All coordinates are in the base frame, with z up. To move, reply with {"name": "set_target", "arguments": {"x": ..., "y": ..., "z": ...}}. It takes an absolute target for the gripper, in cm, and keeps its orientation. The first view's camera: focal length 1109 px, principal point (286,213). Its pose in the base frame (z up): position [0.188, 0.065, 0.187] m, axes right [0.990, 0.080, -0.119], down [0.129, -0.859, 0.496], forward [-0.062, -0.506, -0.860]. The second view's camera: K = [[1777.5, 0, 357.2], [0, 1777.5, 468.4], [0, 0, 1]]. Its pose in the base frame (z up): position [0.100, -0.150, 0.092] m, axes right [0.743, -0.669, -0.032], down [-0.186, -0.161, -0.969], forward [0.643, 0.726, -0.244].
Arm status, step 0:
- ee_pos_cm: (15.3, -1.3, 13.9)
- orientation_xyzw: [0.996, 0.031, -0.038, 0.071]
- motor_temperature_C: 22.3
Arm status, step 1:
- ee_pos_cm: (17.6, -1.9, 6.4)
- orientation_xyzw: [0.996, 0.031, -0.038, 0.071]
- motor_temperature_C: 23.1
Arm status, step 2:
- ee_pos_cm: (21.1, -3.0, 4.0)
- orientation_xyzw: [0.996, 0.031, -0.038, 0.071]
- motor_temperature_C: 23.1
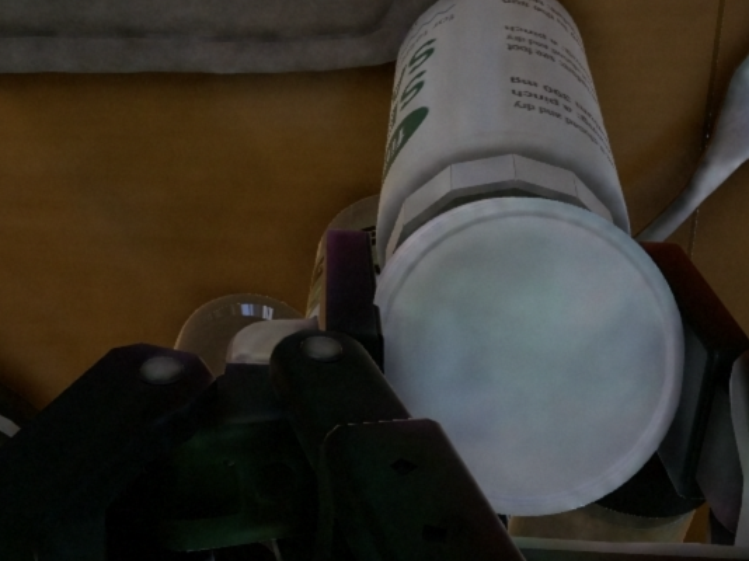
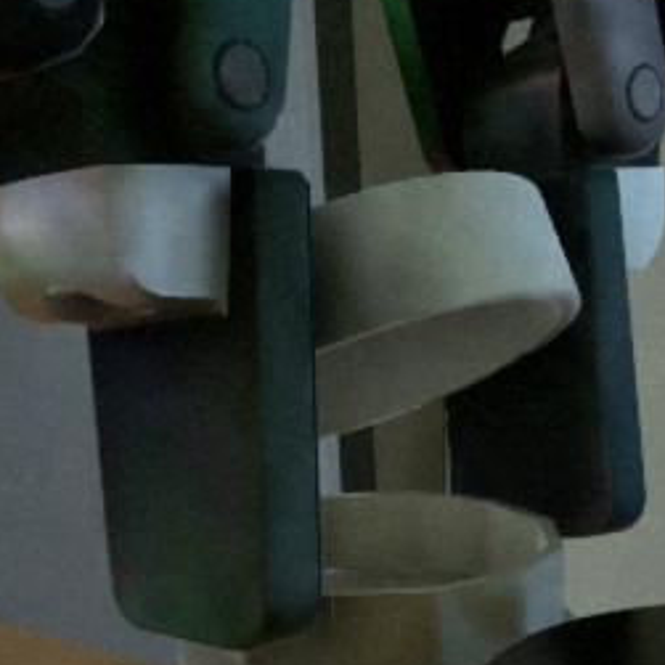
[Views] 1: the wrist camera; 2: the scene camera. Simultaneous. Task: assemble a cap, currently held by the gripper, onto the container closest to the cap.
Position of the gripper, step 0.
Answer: (15.3, -1.3, 13.9)
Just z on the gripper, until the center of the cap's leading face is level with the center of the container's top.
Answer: {"name": "set_target", "arguments": {"x": 21.1, "y": -3.0, "z": 2.4}}
